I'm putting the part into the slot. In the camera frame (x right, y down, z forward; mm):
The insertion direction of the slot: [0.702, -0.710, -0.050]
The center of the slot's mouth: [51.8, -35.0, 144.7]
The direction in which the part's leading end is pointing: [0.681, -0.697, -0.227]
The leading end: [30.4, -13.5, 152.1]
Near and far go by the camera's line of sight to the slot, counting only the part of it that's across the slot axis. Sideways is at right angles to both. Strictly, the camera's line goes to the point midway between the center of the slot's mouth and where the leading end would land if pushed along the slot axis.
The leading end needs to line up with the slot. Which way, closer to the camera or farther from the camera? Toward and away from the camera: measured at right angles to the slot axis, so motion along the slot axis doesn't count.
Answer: Closer

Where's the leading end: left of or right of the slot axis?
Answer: Left

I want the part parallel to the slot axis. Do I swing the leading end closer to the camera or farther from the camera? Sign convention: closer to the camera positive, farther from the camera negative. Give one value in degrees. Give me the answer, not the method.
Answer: -10
